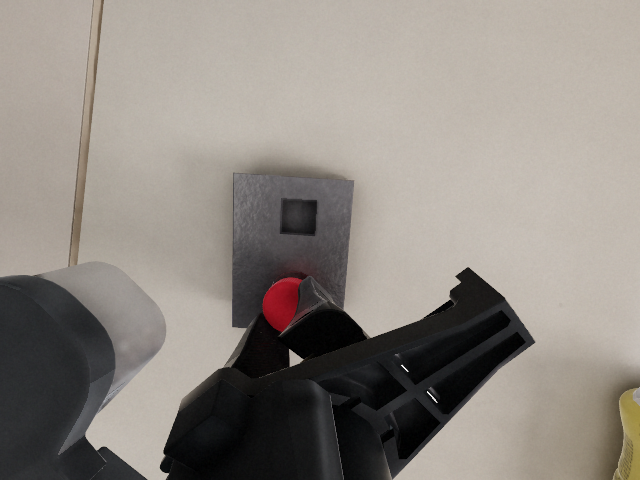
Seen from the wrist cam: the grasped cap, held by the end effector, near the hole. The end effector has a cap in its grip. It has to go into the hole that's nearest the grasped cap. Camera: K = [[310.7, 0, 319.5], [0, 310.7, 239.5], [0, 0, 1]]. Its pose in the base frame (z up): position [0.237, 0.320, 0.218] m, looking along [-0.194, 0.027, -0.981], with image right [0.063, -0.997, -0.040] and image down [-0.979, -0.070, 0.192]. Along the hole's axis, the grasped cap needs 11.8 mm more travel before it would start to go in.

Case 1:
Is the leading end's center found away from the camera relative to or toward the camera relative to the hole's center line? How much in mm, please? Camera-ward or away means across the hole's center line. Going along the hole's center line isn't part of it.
Away, 0.4 mm

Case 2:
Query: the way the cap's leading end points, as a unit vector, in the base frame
[-0.09, -0.09, -0.99]

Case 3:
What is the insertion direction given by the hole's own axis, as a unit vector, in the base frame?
[0.00, 0.00, -1.00]

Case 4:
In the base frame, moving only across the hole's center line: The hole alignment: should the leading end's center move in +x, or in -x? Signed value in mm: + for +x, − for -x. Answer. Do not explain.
0.4

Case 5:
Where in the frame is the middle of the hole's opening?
(294, 294)

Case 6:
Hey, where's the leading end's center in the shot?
(291, 302)

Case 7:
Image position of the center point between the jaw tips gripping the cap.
(292, 305)

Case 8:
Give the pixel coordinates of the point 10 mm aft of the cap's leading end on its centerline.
(287, 307)

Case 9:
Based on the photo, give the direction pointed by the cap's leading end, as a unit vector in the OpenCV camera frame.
[0.13, -0.09, 0.99]

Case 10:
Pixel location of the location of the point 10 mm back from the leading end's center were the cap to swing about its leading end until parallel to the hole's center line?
(289, 309)
